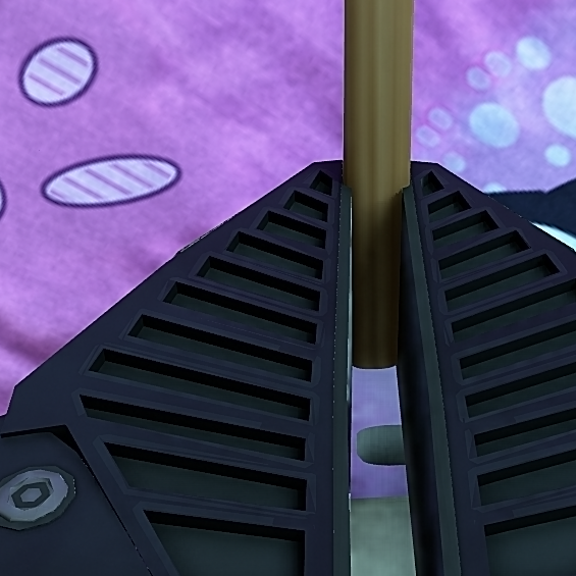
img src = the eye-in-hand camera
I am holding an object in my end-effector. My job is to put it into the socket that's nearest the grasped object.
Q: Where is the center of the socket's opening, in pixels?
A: (396, 444)
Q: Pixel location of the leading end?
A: (374, 361)
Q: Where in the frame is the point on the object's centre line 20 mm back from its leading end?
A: (375, 223)
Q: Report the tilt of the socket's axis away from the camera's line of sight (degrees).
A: 51
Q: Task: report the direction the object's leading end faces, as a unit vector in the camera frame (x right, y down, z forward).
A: [-0.05, 0.86, 0.51]
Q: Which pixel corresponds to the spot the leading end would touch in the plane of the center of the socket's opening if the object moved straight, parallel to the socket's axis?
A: (373, 442)
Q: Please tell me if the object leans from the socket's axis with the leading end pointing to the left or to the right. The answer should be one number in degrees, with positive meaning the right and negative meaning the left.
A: 0
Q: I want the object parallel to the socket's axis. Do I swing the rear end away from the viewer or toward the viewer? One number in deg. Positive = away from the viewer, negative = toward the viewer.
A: 6
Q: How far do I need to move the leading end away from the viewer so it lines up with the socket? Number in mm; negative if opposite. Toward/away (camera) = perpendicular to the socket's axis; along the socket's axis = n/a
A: -0.4
